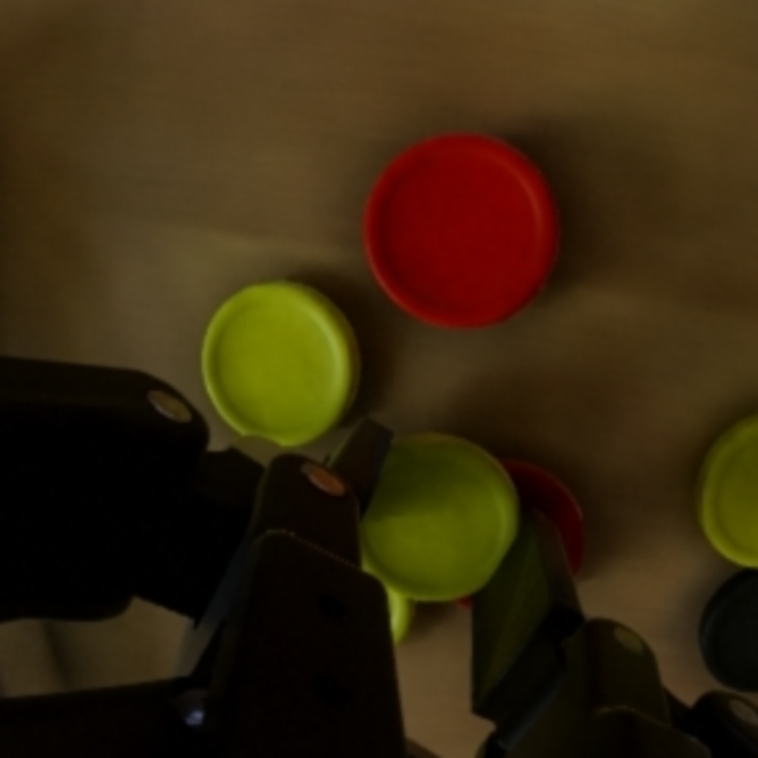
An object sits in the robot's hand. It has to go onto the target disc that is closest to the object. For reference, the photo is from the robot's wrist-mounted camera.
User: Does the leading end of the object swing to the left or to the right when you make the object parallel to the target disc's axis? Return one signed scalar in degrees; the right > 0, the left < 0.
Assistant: 6
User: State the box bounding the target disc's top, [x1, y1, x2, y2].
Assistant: [418, 466, 584, 617]
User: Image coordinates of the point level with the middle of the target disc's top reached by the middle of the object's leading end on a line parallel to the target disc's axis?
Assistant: [435, 510]
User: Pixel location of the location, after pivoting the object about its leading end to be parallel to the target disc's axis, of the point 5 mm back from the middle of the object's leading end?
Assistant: [429, 524]
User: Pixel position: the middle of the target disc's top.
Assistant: [501, 545]
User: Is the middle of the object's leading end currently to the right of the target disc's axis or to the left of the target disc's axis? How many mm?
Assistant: Left, 13.8 mm
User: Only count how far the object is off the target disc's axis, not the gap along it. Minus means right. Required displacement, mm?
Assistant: -13.8 mm
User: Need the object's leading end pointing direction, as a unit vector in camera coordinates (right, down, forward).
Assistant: [-0.04, -0.13, 0.99]
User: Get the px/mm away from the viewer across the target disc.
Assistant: 4.8
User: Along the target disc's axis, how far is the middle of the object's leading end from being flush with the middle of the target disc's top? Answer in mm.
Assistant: 2.5 mm
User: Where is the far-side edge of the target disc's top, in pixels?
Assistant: [483, 615]
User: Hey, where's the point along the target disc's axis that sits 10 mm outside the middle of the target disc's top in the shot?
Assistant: [499, 568]
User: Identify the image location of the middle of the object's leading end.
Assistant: [433, 514]
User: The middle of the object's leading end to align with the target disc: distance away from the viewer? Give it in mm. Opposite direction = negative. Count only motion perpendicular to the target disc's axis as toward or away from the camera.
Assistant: 4.1
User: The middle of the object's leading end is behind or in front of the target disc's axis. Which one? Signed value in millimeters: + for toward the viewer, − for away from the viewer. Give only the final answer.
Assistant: 4.1
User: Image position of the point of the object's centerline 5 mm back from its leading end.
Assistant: [432, 525]
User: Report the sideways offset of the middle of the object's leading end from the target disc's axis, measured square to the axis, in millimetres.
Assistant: 14.4 mm
